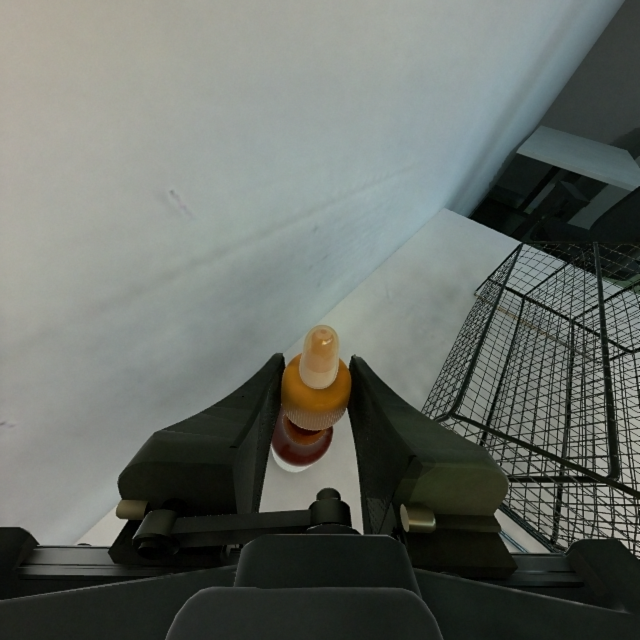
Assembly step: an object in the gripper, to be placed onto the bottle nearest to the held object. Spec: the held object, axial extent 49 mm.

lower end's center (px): [314, 395]
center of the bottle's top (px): [308, 413]
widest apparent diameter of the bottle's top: 43 px
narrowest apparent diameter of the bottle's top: 40 px
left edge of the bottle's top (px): [287, 412]
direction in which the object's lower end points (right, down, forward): [-0.07, 0.71, 0.70]
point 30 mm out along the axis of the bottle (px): [314, 397]
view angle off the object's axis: 27 deg
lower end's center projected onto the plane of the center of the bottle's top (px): [308, 413]

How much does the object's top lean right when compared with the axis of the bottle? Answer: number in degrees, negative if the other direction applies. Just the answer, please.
-4

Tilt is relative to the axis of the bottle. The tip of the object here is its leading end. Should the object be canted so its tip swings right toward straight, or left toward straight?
Left

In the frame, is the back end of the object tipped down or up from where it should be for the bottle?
up

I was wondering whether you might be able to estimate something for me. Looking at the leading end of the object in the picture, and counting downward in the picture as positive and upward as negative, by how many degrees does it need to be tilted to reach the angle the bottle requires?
-9°
